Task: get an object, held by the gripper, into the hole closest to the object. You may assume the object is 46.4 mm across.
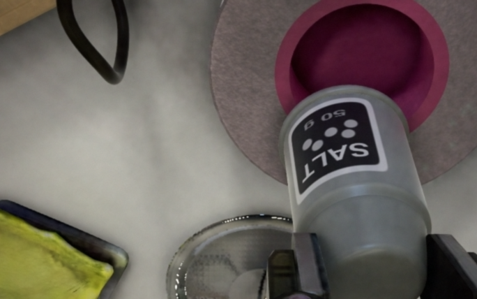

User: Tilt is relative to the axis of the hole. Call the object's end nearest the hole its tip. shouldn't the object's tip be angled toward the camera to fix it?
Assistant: no
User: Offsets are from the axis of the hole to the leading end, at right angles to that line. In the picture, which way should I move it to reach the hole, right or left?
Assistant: right
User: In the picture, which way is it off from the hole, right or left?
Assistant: left
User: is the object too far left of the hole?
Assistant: yes
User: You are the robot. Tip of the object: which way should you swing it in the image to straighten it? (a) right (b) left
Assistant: a
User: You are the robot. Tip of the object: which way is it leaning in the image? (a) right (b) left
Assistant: b
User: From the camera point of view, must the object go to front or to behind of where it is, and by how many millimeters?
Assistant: To front, 22 mm
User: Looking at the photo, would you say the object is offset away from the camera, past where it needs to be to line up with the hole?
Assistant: Yes
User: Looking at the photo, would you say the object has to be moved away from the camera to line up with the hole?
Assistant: No
